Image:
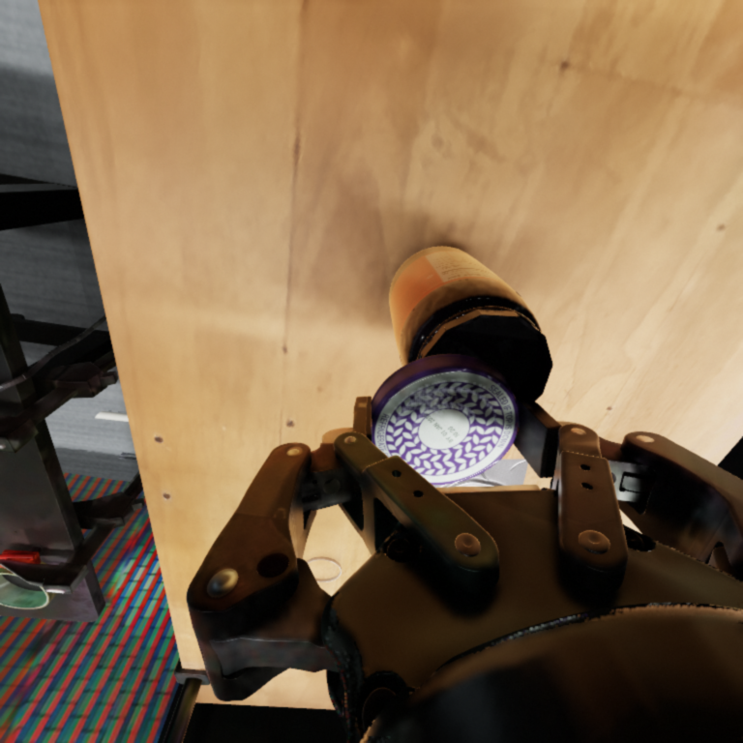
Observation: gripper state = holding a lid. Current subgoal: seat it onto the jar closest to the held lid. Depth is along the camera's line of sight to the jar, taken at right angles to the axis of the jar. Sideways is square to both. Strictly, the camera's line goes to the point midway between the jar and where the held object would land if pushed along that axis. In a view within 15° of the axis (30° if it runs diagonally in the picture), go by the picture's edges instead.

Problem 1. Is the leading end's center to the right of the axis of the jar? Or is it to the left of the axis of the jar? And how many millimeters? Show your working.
Leading end at (440, 418), jar at (484, 376)
Gap along the axis ≈ 7.0 mm
Pushed straight on, it lands at (437, 409)
Its miss has a component of 56.3 px to the left
Scale that way ≈ 2.19 px/mm
Offset = 56.3 / 2.19 = 25.7 mm
So: 25.7 mm left
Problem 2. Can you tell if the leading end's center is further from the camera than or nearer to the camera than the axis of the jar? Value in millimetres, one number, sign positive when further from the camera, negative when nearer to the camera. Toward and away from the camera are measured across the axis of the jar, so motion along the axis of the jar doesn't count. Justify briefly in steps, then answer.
Leading end at (440, 418), jar at (484, 376)
Gap along the axis ≈ 7.0 mm
Pushed straight on, it lands at (437, 409)
Its miss has a component of 13.1 px further from the camera
Scale that way ≈ 1.76 px/mm
Offset = 13.1 / 1.76 = 7.4 mm
So: 7.4
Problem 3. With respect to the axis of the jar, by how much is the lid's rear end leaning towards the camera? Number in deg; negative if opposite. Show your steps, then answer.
Leading end at (440, 418)
10 mm back along its center line: (444, 432)
If it were straight, that would be at (444, 432)
The difference has a component of 0.2 px further from the camera
At about 1.8 px/mm, that's 0.2 / 1.8 = 0.1 mm
Its rear end leans asin(0.1 / 10) = 1° that way, so its leading end points nearer to the camera
So: -1
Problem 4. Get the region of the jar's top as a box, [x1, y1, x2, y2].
[419, 314, 552, 428]
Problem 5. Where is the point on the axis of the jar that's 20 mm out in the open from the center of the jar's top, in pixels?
(499, 401)
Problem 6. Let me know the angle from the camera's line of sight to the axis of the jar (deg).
35
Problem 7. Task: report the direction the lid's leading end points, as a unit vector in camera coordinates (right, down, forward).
[-0.03, -0.49, 0.87]
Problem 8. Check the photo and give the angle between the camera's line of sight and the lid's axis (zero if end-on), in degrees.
39
